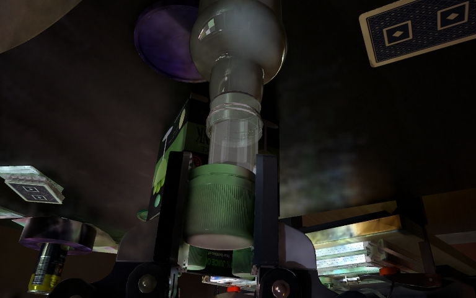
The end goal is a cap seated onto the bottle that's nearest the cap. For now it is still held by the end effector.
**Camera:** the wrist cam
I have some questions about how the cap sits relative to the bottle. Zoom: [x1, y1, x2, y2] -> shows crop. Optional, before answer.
[140, 88, 350, 298]
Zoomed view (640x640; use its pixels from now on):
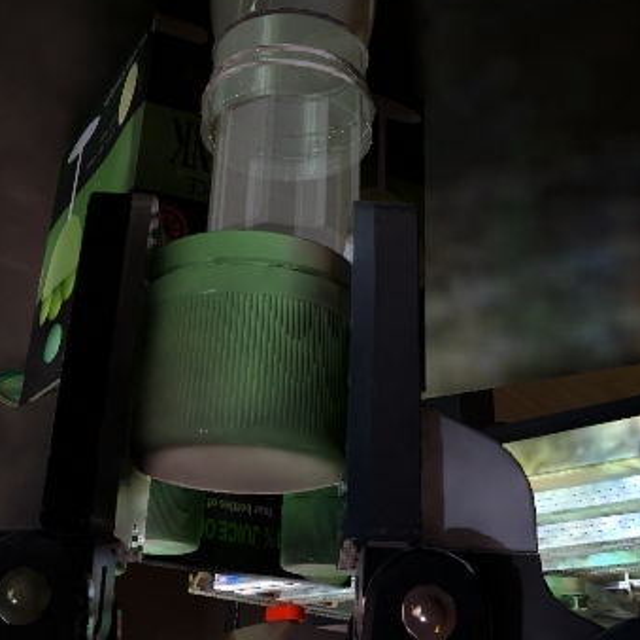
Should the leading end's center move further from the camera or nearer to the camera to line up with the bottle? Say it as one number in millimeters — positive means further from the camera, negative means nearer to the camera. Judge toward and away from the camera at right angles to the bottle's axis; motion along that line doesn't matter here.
10.7
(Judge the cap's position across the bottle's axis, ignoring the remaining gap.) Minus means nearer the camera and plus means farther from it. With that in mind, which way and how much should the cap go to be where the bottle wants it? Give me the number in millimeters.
+10.7 mm
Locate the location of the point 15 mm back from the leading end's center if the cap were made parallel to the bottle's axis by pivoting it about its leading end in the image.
(244, 399)
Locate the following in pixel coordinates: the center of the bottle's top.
(280, 253)
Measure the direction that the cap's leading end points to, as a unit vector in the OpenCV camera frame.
[0.04, -0.88, 0.48]
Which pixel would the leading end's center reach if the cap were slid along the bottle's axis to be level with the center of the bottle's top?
(256, 213)
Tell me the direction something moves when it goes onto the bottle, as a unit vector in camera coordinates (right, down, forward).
[0.04, -0.87, 0.49]
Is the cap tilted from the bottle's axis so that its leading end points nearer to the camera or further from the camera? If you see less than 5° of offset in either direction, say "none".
none
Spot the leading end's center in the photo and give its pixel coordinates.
(252, 275)
